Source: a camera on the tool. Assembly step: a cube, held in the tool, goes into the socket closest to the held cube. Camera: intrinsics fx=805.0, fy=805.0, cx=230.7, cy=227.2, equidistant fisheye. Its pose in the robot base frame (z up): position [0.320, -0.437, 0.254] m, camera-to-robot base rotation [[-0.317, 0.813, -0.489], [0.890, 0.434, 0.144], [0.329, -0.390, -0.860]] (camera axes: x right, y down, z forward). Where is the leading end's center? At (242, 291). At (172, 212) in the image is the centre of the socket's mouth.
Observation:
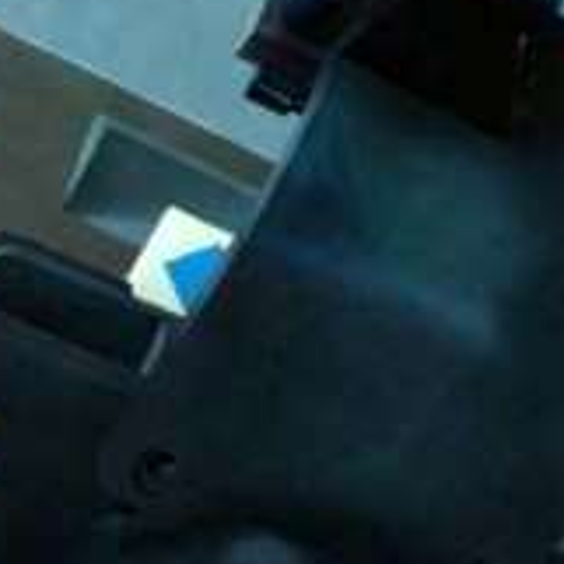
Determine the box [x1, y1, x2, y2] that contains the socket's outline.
[61, 110, 309, 291]
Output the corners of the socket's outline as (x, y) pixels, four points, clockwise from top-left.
(96, 110), (309, 215), (232, 291), (61, 209)
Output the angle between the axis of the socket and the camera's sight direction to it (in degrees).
61.3°
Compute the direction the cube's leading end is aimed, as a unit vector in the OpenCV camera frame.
[0.32, -0.83, 0.46]
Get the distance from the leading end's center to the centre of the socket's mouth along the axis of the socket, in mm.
13.5 mm
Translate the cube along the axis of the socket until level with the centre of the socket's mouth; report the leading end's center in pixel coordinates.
(259, 243)
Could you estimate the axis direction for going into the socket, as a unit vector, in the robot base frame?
[-1.00, 0.00, 0.00]
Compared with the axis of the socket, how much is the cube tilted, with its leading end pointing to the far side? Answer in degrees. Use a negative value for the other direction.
-1.7
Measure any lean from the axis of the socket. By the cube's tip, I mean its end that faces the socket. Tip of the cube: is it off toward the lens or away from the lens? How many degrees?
Toward the lens, 1.7°
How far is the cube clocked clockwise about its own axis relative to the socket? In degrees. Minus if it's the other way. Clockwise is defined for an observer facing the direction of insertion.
-1.0
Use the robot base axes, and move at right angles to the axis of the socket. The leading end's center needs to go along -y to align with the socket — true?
yes
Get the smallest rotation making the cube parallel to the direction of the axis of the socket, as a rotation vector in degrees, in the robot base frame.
[0, -2, -1]
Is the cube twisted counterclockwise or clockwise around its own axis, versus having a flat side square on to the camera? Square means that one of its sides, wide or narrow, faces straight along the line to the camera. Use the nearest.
clockwise
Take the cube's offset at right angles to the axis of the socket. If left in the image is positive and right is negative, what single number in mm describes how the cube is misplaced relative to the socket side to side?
-22.2 mm
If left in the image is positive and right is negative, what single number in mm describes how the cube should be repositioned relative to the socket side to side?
+22.2 mm
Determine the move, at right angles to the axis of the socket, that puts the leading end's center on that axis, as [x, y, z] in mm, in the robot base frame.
[0.0, -21.7, -4.9]
